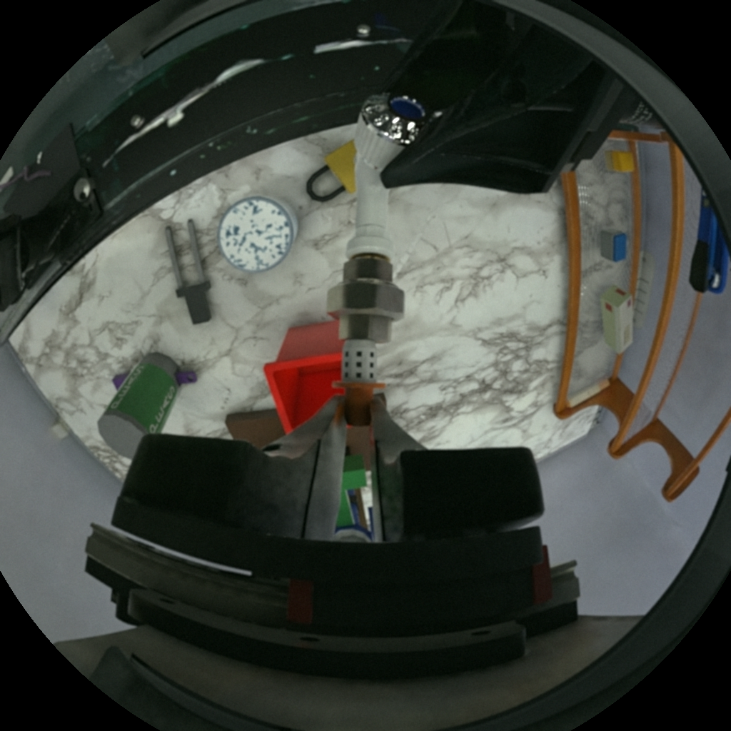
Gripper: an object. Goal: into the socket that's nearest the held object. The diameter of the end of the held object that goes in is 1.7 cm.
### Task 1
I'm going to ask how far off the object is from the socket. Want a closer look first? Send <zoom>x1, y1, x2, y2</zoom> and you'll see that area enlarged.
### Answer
<zoom>300, 310, 440, 450</zoom>
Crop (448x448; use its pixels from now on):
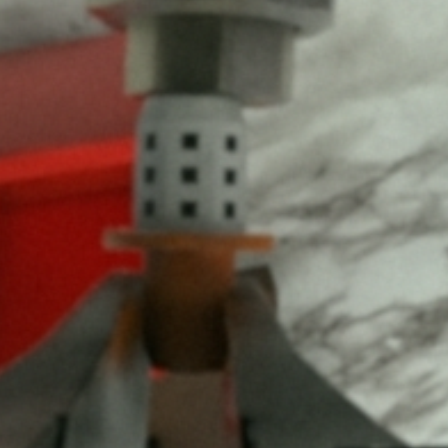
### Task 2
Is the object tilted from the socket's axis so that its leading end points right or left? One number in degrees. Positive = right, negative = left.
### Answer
-1.1
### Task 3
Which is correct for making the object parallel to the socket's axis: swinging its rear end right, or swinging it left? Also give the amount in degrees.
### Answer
1.1 degrees left
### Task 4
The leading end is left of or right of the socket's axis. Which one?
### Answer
left
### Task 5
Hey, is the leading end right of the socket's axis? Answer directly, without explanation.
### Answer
no
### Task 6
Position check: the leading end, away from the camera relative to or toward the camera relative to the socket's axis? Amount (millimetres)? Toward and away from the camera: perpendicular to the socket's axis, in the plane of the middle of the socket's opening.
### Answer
Can't tell exactly from this view: probably between 24.0 mm toward and 2.0 mm toward. A closer look or another angle would help.
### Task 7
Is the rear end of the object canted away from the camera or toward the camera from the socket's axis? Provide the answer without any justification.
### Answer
toward
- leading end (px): [193, 101]
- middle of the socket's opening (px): [209, 102]
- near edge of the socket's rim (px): [210, 97]
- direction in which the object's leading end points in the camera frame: [0.02, -1.00, 0.05]
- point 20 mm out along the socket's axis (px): [204, 224]
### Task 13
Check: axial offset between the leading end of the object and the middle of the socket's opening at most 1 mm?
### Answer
yes
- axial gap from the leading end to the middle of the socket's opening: 0.4 mm
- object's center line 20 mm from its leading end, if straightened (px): [188, 228]
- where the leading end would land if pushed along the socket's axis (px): [193, 98]
